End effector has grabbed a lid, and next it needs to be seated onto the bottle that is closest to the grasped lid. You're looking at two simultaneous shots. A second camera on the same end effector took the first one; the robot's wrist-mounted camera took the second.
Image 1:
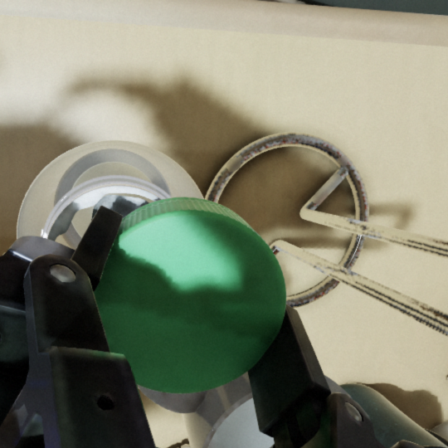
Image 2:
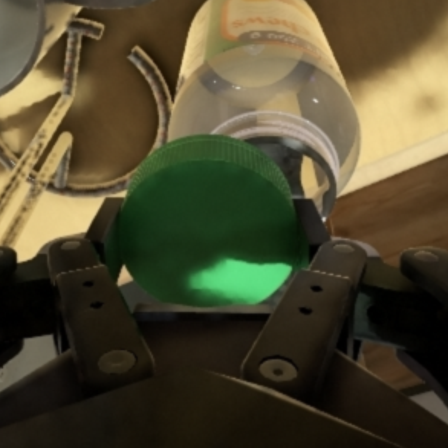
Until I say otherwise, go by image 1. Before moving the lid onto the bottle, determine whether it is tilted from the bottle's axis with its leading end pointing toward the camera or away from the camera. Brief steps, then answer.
If it were straight, the lid would be seen about 20° from end-on
It's seen about 24° from end-on
Its back end leans 24 - 20 = 4° away from the camera, so its leading end points toward the camera
Answer: Toward
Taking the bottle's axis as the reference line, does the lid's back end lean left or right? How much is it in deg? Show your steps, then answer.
Leading end at [181, 285]
10 mm back along its center line: [185, 298]
If it were straight, that would be at [187, 295]
The difference has a component of 3.5 px left
At about 3.25 px/mm, that's 3.5 / 3.25 = 1.1 mm
Its back end leans asin(1.1 / 10) = 6° that way, so its leading end points right
Answer: 6° left
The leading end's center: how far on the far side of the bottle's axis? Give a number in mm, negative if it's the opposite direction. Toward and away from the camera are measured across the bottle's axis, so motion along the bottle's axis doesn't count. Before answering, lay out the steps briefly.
Image 1: leading end at [181, 285], bottle at [120, 259]
Image 2: leading end at [208, 210], bottle at [267, 193]
Let g be the gap along the axis, d the offset away from image 1's camera, and s the offset to the right in image 1
s ≈ 15.9 mm
In image 1 it looks 10.6 mm out along the axis: 0.24 g + 0.94 d - 0.24 s = 10.6
In image 2 it looks 4.3 mm out along the axis: 0.61 g - 0.59 d + 0.53 s = 4.3
Solving: g = 6.5 mm, d = 13.7 mm
Answer: 13.7
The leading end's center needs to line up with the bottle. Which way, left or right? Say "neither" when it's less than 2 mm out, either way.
Left
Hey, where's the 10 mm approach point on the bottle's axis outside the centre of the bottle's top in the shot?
[121, 267]
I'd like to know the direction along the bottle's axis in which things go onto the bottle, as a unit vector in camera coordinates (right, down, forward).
[-0.18, -0.25, 0.95]
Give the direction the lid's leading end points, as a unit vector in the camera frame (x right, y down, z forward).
[-0.10, -0.35, 0.93]
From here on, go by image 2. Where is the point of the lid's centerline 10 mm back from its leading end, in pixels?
[207, 226]
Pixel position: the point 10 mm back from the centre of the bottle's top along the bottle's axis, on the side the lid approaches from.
[269, 211]
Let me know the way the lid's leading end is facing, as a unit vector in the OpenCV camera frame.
[0.06, -0.33, 0.94]
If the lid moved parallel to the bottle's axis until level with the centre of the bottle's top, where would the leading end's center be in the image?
[209, 198]
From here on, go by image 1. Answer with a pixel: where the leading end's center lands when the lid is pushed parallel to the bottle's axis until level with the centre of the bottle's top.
[178, 279]
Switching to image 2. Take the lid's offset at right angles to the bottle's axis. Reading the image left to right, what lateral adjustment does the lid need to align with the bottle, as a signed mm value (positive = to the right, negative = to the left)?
+20.9 mm
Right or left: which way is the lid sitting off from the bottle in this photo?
left
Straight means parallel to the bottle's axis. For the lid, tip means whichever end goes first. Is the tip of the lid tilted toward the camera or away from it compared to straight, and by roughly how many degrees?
Away from the camera, 7°
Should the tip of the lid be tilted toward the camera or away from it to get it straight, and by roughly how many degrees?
Toward the camera, 7°
